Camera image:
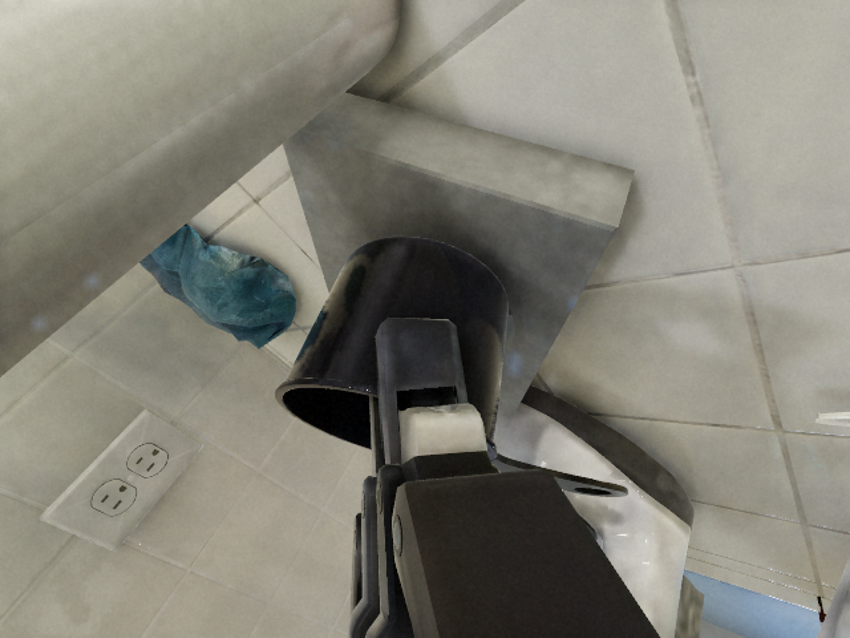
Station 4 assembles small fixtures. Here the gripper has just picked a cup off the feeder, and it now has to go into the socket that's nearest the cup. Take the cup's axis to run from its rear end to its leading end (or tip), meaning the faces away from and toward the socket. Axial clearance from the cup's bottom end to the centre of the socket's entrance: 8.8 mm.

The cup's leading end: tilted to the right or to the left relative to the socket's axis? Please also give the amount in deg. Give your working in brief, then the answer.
Leading end at [425, 291]
10 mm back along its center line: [420, 310]
If it were straight, that would be at [415, 308]
The difference has a component of 5.3 px to the right
At about 2.43 px/mm, that's 5.3 / 2.43 = 2.2 mm
Its rear end leans asin(2.2 / 10) = 13° that way, so its leading end points to the left
Answer: left, 13°

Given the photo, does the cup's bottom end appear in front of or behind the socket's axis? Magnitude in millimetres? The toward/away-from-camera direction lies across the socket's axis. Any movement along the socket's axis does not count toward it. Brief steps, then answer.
Leading end at [425, 291], socket at [435, 308]
Gap along the axis ≈ 8.8 mm
Pushed straight in, it lands at [434, 277]
Its miss has a component of 25.7 px toward the viewer
Scale that way ≈ 1.25 px/mm
Offset = 25.7 / 1.25 = 20.6 mm
Answer: in front, 20.6 mm

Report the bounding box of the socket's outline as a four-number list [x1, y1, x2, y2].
[365, 244, 514, 358]

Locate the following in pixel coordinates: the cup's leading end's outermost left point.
[349, 262]

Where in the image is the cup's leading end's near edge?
[452, 242]

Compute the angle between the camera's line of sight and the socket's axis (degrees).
57°

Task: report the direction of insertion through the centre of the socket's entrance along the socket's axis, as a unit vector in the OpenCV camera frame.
[0.44, -0.74, 0.51]
